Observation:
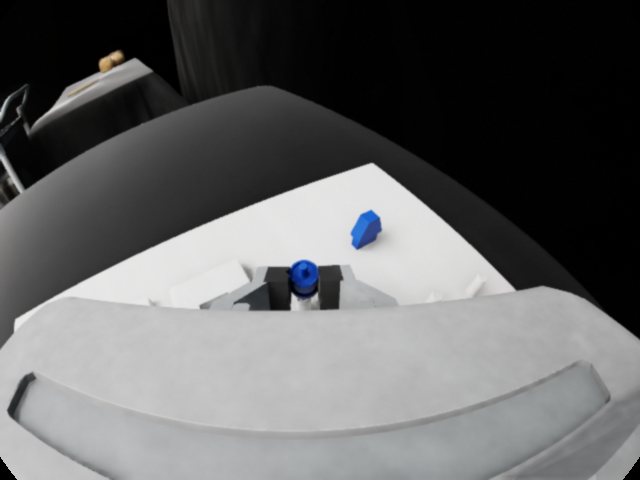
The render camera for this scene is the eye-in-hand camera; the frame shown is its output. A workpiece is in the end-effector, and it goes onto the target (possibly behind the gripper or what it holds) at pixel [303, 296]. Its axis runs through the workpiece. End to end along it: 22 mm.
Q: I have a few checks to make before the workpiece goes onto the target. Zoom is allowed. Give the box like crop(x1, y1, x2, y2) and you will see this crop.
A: crop(260, 240, 370, 350)
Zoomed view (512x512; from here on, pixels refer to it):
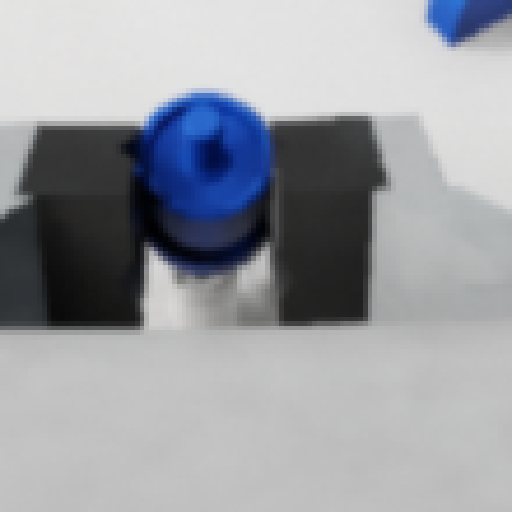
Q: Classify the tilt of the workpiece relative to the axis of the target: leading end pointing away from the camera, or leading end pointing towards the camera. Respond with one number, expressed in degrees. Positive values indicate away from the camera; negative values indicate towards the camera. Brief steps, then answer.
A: If it were straight, the workpiece would be seen about 31° from end-on
It's seen about 22° from end-on
Its top leans 31 - 22 = 9° towards the camera, so its leading end points away from the camera
Answer: 9
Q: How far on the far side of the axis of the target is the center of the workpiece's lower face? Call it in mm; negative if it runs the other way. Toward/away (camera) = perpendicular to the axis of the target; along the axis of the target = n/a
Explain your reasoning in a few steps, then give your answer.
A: Leading end at (207, 212), target at (202, 264)
Gap along the axis ≈ 15.7 mm
Pushed straight on, it lands at (208, 281)
Its miss has a component of 17.0 px towards the camera
Scale that way ≈ 7.64 px/mm
Offset = 17.0 / 7.64 = 2.2 mm
Answer: -2.2
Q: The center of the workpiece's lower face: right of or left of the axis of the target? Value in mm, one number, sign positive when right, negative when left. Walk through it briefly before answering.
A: Leading end at (207, 212), target at (202, 264)
Gap along the axis ≈ 15.7 mm
Pushed straight on, it lands at (208, 281)
Its miss has a component of 6.0 px right
Scale that way ≈ 8.72 px/mm
Offset = 6.0 / 8.72 = 0.7 mm
Answer: 0.7
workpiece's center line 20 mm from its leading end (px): (204, 128)
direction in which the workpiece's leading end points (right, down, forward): [-0.03, 0.53, 0.85]
